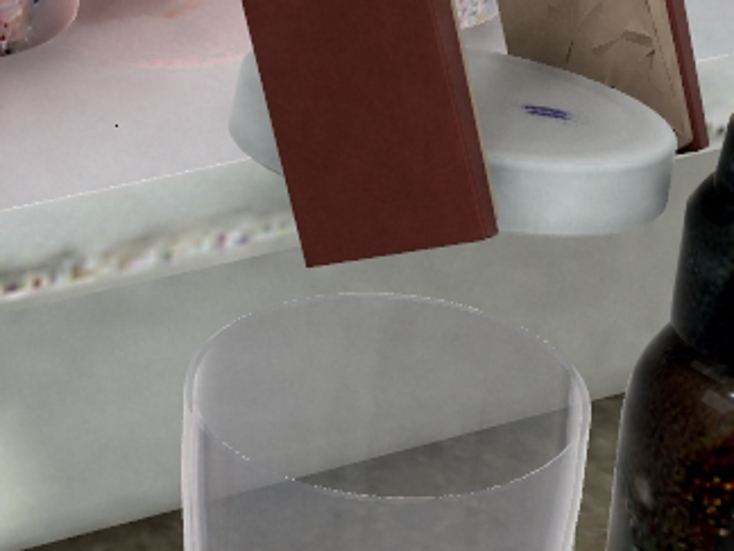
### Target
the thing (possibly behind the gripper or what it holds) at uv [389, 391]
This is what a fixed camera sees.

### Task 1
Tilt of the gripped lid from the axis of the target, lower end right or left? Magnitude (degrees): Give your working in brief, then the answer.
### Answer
Lower end at [447, 164]
10 mm back along its center line: [462, 85]
If it were straight, that would be at [454, 90]
The difference has a component of 8.0 px right
At about 8.29 px/mm, that's 8.0 / 8.29 = 1.0 mm
Its back end leans asin(1.0 / 10) = 6° that way, so its lower end points left
Answer: 6° left
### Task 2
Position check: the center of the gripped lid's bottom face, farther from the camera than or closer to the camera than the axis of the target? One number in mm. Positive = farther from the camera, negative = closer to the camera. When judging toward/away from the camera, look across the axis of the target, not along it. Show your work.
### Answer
Lower end at [447, 164], target at [389, 391]
Gap along the axis ≈ 26.7 mm
Pushed straight on, it lands at [431, 354]
Its miss has a component of 40.4 px farther from the camera
Scale that way ≈ 4.1 px/mm
Offset = 40.4 / 4.1 = 9.9 mm
Answer: +9.9
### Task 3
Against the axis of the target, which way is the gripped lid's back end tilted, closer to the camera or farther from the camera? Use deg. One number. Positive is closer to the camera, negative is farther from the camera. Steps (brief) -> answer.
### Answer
Lower end at [447, 164]
10 mm back along its center line: [462, 85]
If it were straight, that would be at [454, 90]
The difference has a component of 7.5 px farther from the camera
At about 3.63 px/mm, that's 7.5 / 3.63 = 2.1 mm
Its back end leans asin(2.1 / 10) = 12° that way, so its lower end points closer to the camera
Answer: -12
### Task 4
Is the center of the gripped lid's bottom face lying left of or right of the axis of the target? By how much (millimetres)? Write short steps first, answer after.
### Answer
Lower end at [447, 164], target at [389, 391]
Gap along the axis ≈ 26.7 mm
Pushed straight on, it lands at [431, 354]
Its miss has a component of 38.8 px right
Scale that way ≈ 8.1 px/mm
Offset = 38.8 / 8.1 = 4.8 mm
Answer: 4.8 mm right
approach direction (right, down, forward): [-0.10, 0.89, 0.45]
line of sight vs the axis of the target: 59°
